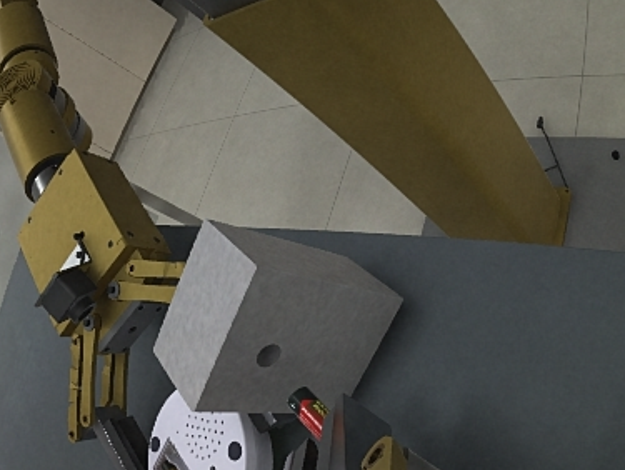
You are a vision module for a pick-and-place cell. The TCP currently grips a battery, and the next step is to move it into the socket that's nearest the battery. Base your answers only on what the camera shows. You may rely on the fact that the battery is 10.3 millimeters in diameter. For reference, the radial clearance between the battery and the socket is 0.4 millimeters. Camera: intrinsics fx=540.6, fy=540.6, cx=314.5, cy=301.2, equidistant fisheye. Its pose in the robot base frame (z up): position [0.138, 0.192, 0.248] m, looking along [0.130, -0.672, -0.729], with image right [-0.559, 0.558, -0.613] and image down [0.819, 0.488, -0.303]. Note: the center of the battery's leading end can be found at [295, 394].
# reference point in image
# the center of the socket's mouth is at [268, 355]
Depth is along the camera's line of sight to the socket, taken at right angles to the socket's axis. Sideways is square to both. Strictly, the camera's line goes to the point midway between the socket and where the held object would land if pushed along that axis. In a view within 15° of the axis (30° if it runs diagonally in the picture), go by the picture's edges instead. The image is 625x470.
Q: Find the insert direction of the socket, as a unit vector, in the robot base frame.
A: [0.00, -1.00, 0.00]
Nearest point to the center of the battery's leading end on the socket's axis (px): [296, 385]
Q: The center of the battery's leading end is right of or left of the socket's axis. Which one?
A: Left
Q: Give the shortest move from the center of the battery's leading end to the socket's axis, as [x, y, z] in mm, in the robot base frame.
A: [-3.4, 0.0, 2.7]
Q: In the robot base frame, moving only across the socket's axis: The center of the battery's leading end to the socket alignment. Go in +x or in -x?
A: -x
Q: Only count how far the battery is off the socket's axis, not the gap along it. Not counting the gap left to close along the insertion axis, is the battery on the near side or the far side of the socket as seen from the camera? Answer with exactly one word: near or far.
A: far
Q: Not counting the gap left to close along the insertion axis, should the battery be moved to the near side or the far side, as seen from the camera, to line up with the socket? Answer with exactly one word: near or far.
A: near
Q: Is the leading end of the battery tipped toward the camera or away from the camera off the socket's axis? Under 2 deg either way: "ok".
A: Toward
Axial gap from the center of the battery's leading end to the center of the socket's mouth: 20.1 mm
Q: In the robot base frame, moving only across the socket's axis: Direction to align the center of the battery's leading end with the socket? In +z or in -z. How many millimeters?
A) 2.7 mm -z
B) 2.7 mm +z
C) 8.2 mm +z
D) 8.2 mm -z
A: B
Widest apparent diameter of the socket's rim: 28 px
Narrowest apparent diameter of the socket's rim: 19 px
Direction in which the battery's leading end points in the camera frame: [-0.63, -0.59, 0.50]
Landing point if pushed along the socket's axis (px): [268, 364]
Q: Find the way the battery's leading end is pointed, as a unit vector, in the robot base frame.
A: [-0.07, -0.98, 0.20]
